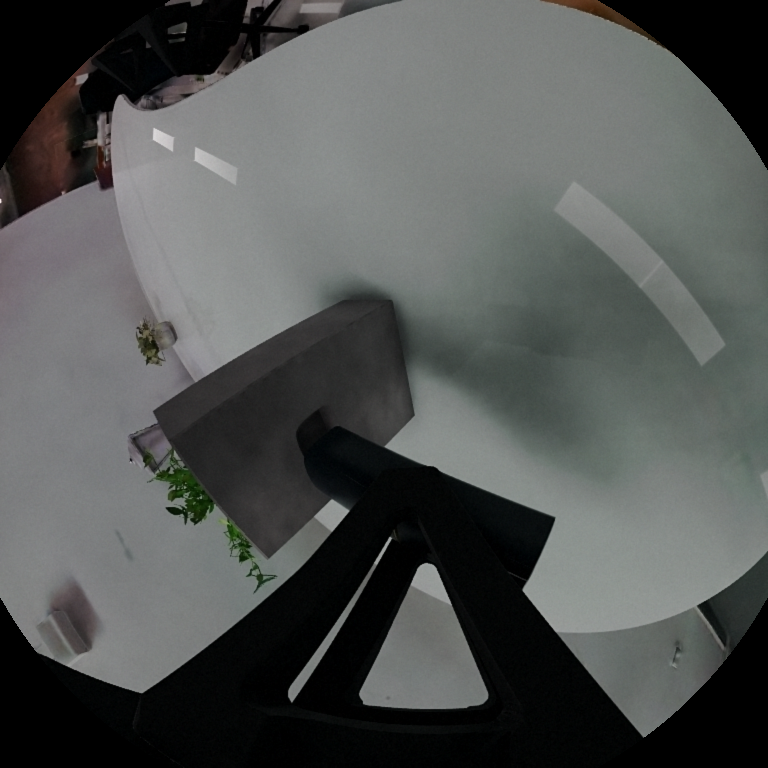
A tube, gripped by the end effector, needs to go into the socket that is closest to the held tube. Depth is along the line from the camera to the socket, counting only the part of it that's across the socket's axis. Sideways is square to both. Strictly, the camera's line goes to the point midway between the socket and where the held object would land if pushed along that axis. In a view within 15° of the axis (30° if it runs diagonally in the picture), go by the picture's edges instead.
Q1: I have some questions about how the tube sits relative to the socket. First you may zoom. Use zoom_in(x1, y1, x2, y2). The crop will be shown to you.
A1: zoom_in(190, 230, 610, 650)
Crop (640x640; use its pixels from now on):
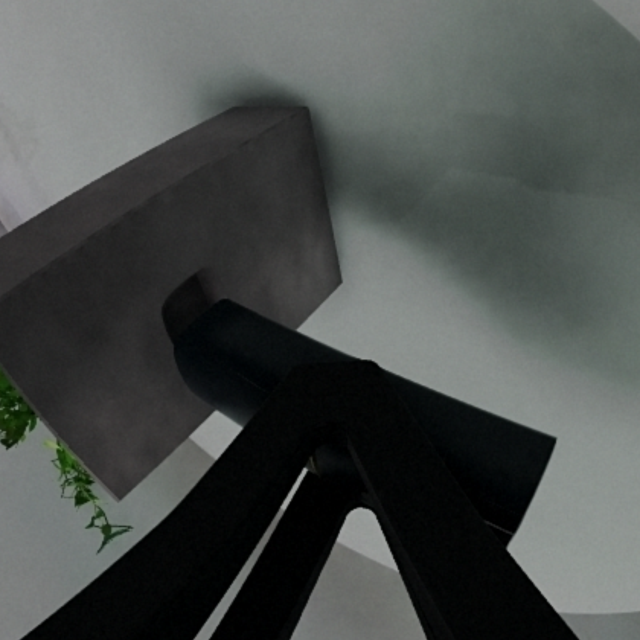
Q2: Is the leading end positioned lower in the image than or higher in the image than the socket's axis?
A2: Lower
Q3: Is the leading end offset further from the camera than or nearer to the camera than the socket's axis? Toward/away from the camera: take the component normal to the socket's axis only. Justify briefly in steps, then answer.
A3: Leading end at [211, 350], socket at [198, 315]
Gap along the axis ≈ 13.1 mm
Pushed straight in, it lands at [176, 331]
Its miss has a component of 12.3 px nearer to the camera
Scale that way ≈ 2.92 px/mm
Offset = 12.3 / 2.92 = 4.2 mm
Answer: Nearer
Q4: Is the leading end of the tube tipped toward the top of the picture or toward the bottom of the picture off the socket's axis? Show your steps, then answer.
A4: Leading end at [211, 350]
50 mm back along its center line: [408, 456]
If it were straight, that would be at [411, 446]
The difference has a component of 11.6 px toward the bottom of the picture
At about 5.84 px/mm, that's 11.6 / 5.84 = 2.0 mm
Its tail end leans asin(2.0 / 50) = 2° that way, so its leading end points toward the top of the picture
Answer: Up
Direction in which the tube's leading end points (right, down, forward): [-0.76, -0.23, 0.61]
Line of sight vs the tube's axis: 49°
